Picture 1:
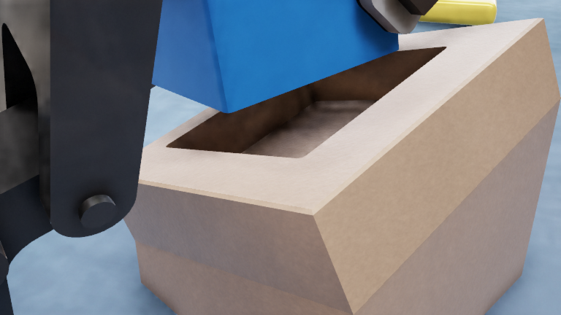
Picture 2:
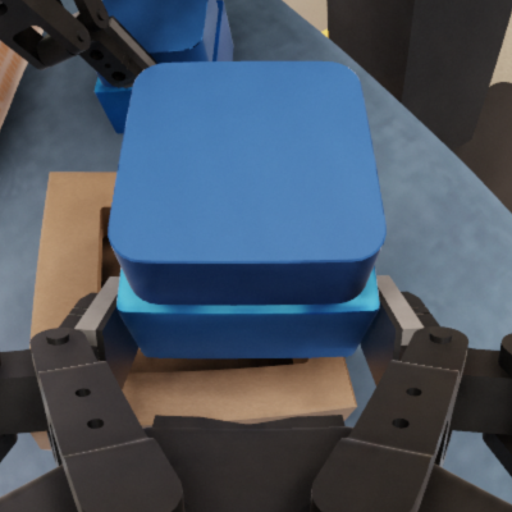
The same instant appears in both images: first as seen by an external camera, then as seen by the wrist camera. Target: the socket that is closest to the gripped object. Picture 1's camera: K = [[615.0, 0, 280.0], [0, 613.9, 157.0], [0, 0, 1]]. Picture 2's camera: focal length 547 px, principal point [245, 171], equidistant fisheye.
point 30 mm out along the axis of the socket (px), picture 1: [265, 5]
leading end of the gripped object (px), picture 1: [259, 62]
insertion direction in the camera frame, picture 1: [0.35, 0.86, 0.36]
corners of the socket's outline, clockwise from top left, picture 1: [163, 147], [300, 60], [449, 46], [302, 158]

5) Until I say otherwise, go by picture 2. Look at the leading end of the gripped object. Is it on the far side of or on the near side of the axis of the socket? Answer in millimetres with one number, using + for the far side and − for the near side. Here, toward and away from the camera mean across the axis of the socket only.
2.3

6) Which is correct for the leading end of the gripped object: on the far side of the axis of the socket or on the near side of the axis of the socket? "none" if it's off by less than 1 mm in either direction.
far side

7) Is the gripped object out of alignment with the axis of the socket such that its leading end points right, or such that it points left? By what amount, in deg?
right, 8 deg
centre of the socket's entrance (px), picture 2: [195, 280]
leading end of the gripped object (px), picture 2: [248, 263]
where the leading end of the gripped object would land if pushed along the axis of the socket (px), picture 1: [272, 96]
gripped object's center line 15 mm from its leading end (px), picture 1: [251, 16]
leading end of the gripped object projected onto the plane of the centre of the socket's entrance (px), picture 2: [243, 284]

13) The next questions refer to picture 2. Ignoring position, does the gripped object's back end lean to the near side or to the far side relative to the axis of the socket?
near side
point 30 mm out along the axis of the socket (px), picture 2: [203, 224]

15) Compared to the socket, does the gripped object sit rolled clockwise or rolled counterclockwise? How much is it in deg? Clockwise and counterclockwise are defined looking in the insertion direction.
clockwise, 8 deg

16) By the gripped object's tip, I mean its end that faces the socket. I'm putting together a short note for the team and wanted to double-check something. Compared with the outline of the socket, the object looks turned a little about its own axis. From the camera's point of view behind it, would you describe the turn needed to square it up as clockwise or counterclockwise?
Counterclockwise
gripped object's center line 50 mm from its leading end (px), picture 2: [246, 171]

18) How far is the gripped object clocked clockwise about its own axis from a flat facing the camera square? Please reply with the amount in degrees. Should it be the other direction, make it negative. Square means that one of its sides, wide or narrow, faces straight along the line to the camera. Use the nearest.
1
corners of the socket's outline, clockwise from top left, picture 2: [100, 206], [274, 205], [310, 362], [96, 373]
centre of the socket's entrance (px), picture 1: [300, 98]

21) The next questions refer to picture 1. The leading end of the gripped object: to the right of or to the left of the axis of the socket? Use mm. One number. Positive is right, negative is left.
-8.0

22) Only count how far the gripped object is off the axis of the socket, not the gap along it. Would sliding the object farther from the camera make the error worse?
Yes

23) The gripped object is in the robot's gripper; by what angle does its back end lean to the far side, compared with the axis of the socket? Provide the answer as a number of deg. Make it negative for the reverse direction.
-3

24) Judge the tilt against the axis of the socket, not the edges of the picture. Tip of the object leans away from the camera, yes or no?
Yes
